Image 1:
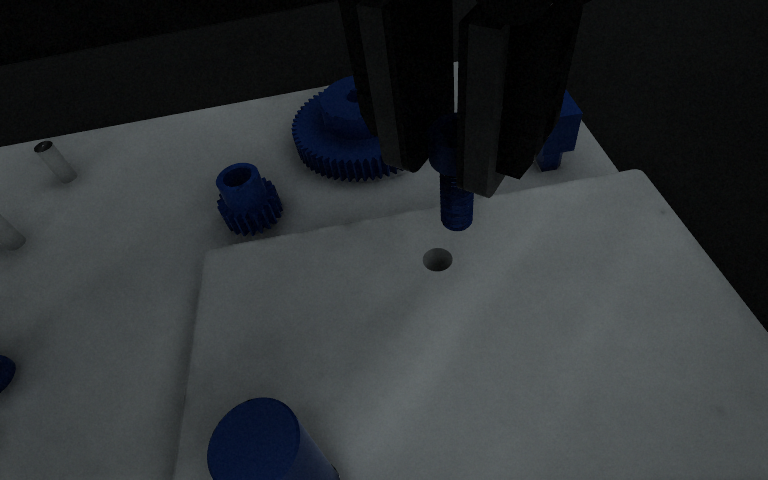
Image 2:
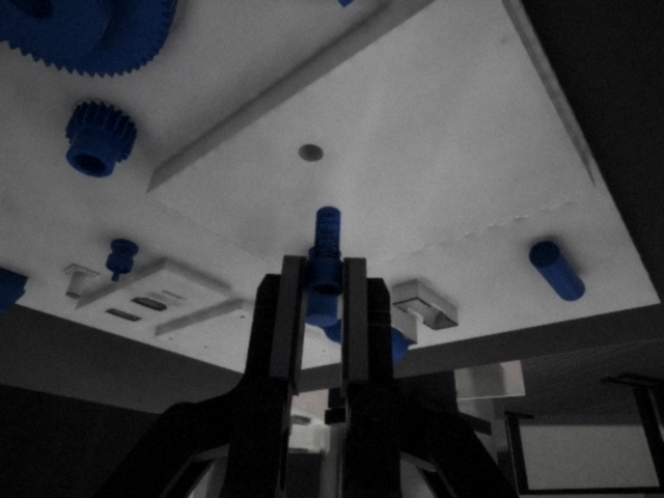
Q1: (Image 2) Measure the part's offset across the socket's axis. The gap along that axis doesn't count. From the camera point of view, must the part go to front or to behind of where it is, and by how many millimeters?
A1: To front, 1.9 mm
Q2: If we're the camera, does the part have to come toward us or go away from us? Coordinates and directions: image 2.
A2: toward us
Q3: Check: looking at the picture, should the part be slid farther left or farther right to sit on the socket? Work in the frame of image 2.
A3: Farther left
